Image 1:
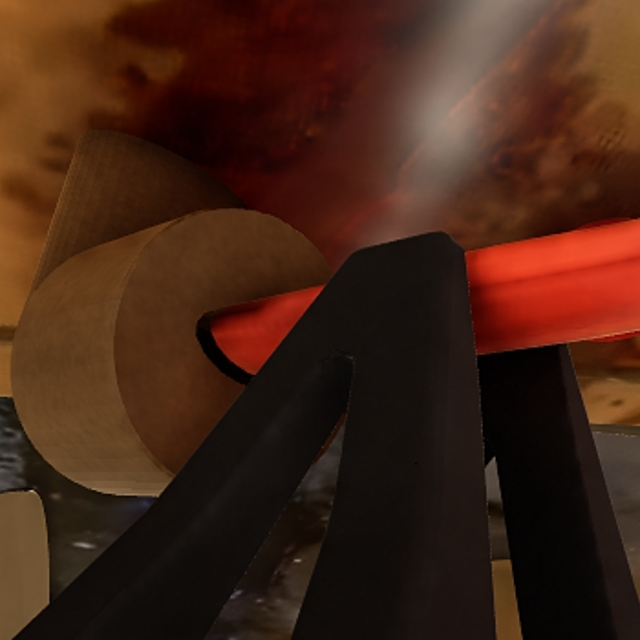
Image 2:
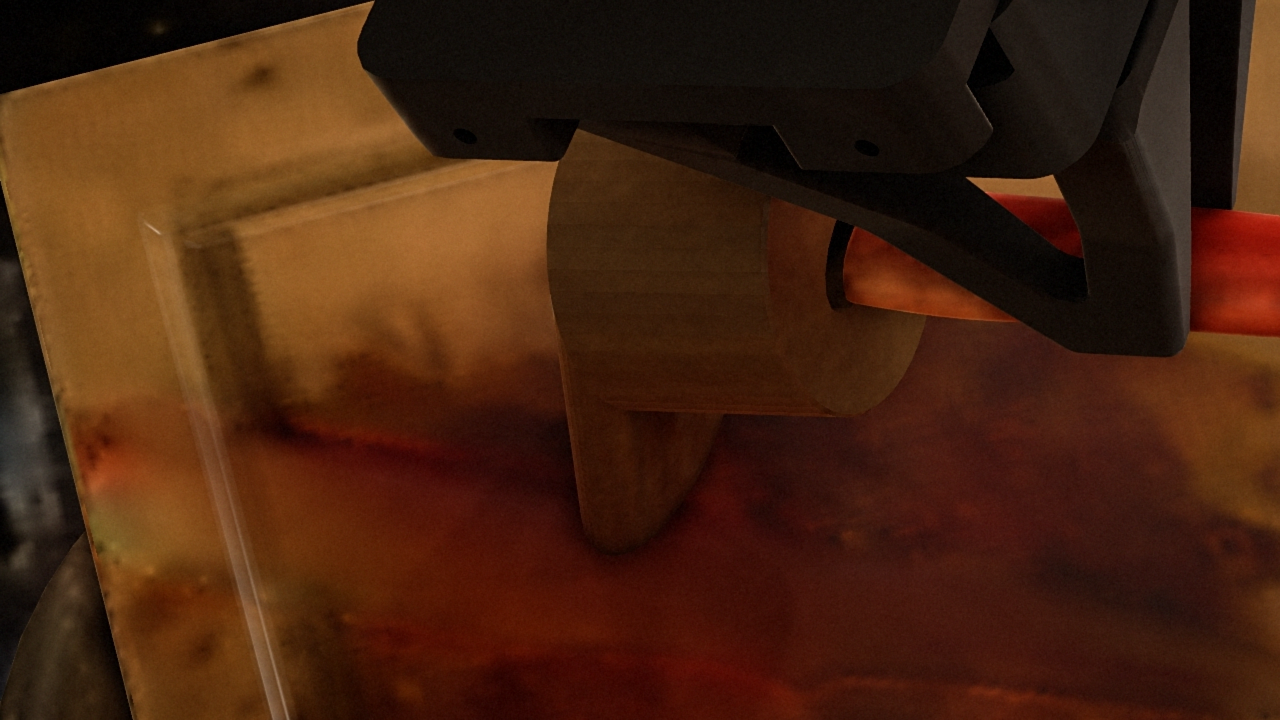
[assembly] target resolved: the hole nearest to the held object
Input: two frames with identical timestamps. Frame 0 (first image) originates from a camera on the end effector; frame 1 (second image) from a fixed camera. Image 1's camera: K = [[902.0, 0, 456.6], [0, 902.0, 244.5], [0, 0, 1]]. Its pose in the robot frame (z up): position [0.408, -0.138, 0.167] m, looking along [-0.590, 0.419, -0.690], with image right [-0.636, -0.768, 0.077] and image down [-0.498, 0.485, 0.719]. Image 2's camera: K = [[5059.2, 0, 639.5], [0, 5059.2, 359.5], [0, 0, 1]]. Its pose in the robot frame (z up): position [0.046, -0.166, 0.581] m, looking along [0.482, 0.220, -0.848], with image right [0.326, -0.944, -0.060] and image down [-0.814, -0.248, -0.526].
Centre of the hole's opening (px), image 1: [249, 348]
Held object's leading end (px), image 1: [251, 346]
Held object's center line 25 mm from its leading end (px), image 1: [382, 322]
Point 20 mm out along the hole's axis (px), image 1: [345, 333]
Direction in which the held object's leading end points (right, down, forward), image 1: [-0.77, 0.18, 0.61]
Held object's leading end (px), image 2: [859, 245]
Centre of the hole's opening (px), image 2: [853, 246]
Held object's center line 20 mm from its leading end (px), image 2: [1012, 256]
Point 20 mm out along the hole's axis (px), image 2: [1006, 248]
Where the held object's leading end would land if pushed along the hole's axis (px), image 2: [854, 245]
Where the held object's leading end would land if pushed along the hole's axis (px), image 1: [248, 346]
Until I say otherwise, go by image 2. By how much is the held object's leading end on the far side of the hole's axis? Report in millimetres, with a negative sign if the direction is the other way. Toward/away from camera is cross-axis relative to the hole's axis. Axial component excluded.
+0.2
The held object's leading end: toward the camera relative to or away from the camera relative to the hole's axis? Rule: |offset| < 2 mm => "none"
none
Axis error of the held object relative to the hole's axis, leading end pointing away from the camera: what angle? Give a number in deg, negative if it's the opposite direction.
-1
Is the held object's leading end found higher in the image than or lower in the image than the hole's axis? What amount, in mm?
Higher, 0.1 mm
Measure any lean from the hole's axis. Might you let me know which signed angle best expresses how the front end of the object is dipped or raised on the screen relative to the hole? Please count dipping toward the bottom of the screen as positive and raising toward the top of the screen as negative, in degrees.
-3°
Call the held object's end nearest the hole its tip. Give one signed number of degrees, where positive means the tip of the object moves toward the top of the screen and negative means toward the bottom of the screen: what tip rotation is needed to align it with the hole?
-3
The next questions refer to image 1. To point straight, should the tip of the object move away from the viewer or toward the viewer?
away
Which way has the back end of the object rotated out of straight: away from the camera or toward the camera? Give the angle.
Away from the camera, 3°
